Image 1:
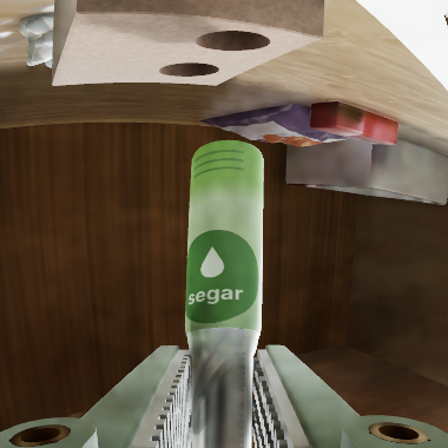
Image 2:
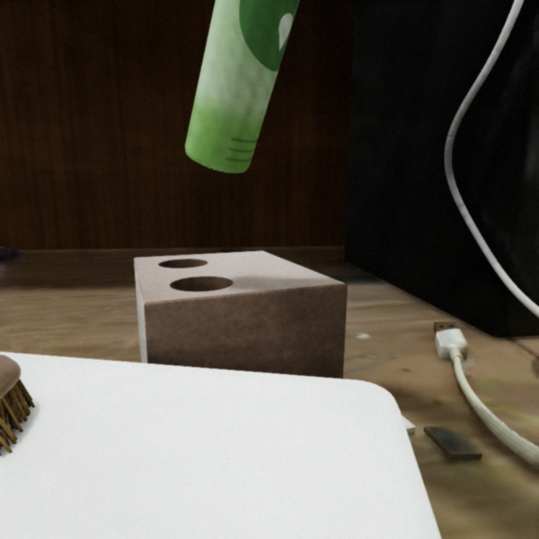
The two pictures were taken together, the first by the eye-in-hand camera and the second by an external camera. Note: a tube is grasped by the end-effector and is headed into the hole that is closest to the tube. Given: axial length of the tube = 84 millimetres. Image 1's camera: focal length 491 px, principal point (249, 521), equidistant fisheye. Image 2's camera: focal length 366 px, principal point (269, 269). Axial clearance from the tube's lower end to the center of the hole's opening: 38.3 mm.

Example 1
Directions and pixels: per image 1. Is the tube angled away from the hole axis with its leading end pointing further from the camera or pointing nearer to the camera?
further

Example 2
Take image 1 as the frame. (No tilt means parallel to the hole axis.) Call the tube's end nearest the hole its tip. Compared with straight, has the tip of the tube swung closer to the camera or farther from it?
farther

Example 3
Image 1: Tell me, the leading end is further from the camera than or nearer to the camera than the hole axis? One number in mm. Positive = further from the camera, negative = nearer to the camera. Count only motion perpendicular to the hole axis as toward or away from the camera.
-8.8

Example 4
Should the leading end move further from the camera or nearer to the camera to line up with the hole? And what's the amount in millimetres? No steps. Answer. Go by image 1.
further, 8.8 mm
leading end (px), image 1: (227, 155)
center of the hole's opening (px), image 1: (232, 41)
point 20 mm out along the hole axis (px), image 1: (230, 100)
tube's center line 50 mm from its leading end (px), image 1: (226, 323)
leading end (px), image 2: (216, 161)
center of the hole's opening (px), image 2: (202, 283)
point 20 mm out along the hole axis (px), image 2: (200, 222)
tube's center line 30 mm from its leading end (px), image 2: (244, 48)
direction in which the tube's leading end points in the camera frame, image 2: [-0.31, 0.81, 0.50]
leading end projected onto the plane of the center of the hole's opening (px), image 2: (219, 287)
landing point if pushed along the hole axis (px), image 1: (231, 32)
